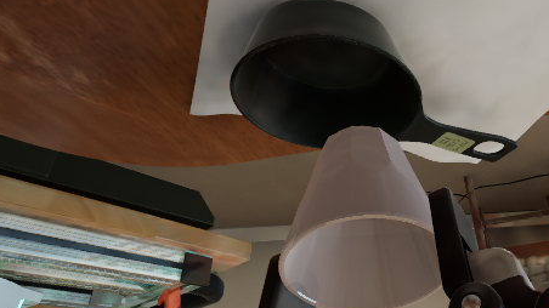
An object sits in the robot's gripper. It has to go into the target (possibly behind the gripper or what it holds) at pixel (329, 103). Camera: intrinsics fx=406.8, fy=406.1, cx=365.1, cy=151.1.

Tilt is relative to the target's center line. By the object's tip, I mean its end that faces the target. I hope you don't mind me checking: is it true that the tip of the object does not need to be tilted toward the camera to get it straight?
No

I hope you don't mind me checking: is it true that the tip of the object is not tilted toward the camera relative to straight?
Yes

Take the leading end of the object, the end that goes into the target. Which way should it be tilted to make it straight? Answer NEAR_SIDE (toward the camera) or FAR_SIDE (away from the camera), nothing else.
NEAR_SIDE

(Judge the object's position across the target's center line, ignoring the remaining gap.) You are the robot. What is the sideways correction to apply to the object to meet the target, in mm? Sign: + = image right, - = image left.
-13.4 mm

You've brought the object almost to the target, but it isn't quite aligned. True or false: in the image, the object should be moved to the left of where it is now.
True

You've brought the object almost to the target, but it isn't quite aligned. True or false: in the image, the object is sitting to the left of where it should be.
False
